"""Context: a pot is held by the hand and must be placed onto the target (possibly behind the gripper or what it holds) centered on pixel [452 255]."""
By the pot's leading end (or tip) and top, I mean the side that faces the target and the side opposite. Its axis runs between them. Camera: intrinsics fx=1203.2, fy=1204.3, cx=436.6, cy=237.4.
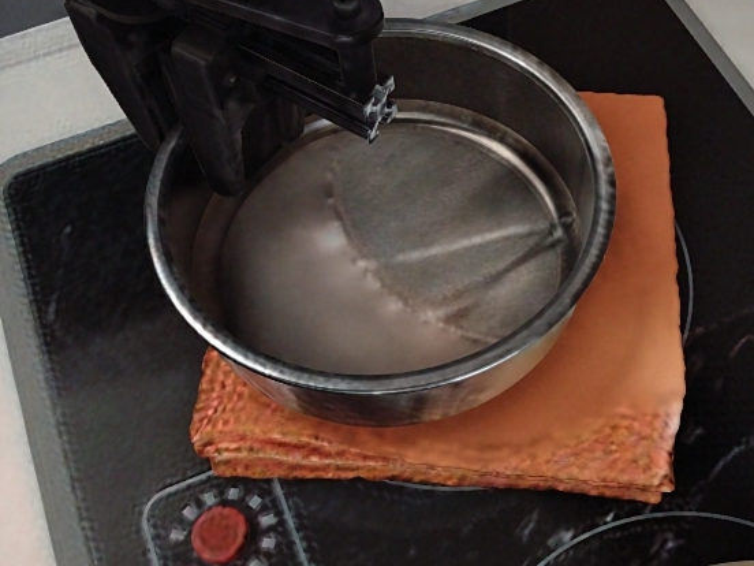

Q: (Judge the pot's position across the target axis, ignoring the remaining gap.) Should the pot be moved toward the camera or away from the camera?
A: away from the camera
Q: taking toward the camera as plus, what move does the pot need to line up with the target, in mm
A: -1 mm
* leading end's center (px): (389, 261)
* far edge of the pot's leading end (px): (375, 122)
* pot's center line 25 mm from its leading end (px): (380, 195)
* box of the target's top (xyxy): [178, 74, 686, 489]
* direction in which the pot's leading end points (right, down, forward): [0.04, 0.58, 0.81]
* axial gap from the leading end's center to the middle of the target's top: 2 mm
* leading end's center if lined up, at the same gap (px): (452, 249)
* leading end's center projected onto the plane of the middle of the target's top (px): (390, 266)
